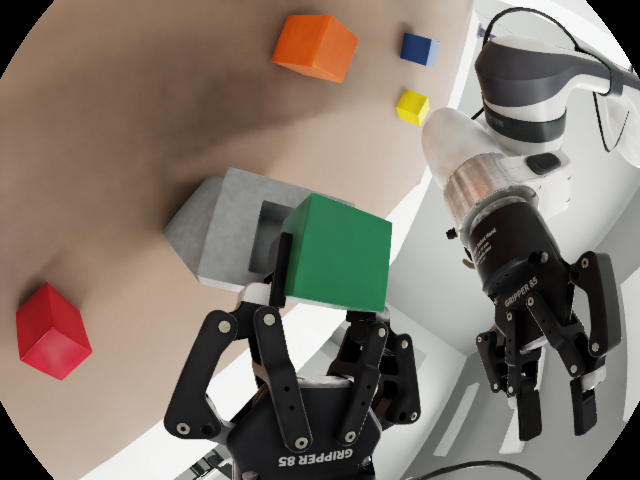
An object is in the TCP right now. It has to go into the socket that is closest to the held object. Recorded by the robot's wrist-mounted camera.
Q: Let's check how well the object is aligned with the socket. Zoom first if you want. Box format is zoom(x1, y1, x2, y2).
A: zoom(170, 130, 420, 380)
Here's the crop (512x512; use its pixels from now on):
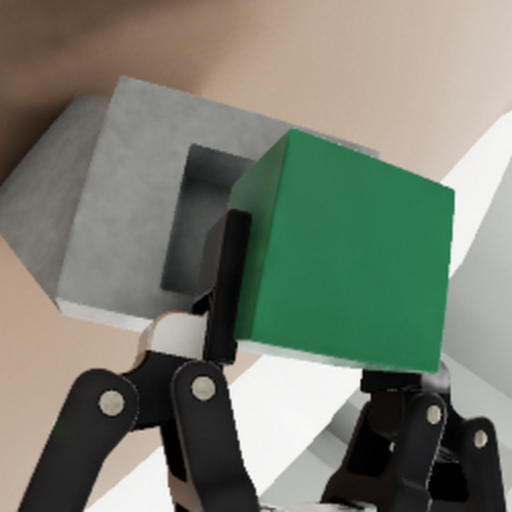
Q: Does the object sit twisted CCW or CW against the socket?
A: It sits twisted 2° CW.
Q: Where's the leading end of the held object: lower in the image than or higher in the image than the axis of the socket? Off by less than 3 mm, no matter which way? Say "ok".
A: lower
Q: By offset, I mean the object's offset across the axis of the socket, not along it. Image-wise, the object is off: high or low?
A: Low
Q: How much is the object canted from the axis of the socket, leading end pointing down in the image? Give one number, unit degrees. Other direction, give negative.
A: -6
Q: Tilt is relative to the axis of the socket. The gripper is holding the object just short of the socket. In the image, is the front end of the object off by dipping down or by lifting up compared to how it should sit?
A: up
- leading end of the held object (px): (289, 279)
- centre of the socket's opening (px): (250, 230)
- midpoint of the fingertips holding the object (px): (319, 236)
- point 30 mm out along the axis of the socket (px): (282, 196)
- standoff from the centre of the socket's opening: 5.6 mm
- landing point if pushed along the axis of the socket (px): (282, 283)
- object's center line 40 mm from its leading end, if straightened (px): (347, 242)
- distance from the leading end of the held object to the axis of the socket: 20.0 mm
